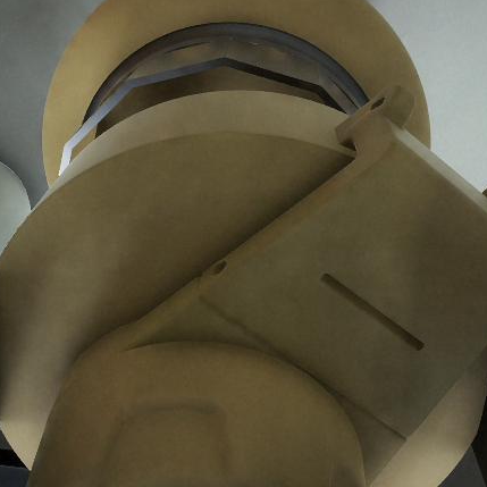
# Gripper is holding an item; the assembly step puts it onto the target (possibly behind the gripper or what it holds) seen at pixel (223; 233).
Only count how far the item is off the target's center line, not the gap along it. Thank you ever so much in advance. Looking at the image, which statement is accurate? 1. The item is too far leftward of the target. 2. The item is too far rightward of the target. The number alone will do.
2

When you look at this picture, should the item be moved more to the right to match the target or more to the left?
left

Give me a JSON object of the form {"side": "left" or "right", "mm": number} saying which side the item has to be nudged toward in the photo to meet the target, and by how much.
{"side": "left", "mm": 4.3}

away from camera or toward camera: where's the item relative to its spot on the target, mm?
away from camera, 4.0 mm
